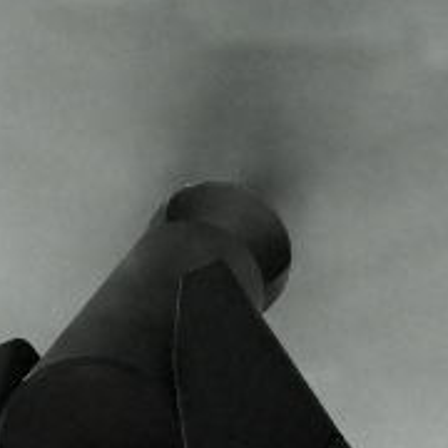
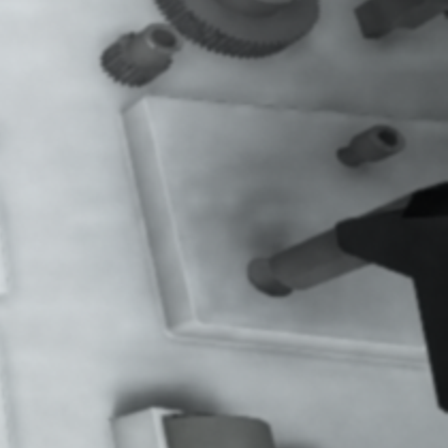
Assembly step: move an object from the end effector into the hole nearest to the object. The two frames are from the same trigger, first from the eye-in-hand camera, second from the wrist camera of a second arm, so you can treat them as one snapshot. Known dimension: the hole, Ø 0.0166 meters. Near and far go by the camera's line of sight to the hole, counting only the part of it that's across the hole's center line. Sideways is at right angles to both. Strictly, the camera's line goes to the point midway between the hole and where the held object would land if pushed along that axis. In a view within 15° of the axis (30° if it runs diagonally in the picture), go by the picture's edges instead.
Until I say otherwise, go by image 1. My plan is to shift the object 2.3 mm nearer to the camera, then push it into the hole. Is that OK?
Yes. It's already straight, so go ahead.
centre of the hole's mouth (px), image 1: [217, 254]
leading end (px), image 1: [191, 291]
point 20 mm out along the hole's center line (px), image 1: [188, 305]
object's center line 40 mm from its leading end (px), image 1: [117, 419]
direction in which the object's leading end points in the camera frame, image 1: [0.14, -0.13, 0.98]
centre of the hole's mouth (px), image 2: [270, 276]
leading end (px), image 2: [291, 271]
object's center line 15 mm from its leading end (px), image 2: [331, 254]
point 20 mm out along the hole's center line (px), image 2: [322, 255]
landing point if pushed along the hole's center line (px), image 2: [268, 280]
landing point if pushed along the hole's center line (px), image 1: [204, 269]
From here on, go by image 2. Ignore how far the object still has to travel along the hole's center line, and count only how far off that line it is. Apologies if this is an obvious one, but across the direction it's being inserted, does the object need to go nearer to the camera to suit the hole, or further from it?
further
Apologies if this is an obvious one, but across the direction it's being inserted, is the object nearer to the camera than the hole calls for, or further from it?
nearer
